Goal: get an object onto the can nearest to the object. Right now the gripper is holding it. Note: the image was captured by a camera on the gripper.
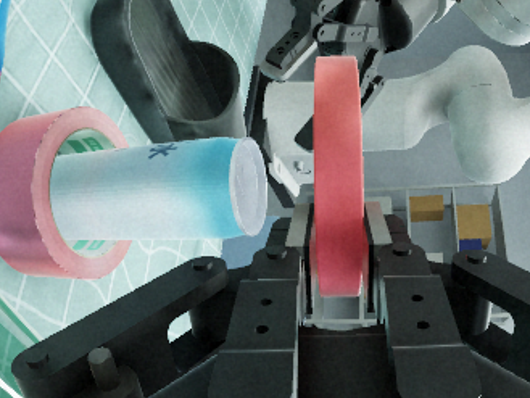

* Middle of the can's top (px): x=252, y=186
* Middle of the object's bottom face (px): x=319, y=176
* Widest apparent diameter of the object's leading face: 241 px
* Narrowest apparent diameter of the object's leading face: 11 px
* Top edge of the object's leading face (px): x=318, y=60
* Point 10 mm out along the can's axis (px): x=271, y=185
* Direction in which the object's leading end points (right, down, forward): [-1.00, 0.02, 0.03]
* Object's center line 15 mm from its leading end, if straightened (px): x=356, y=174
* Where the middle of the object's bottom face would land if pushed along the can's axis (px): x=226, y=182
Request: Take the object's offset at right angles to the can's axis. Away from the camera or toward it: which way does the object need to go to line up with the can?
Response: away
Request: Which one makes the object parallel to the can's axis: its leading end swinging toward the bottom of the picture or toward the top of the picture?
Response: Down
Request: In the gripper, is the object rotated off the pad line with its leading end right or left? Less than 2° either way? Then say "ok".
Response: Left
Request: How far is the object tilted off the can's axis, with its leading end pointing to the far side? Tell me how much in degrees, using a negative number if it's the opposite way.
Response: -9
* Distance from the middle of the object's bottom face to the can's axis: 33.7 mm
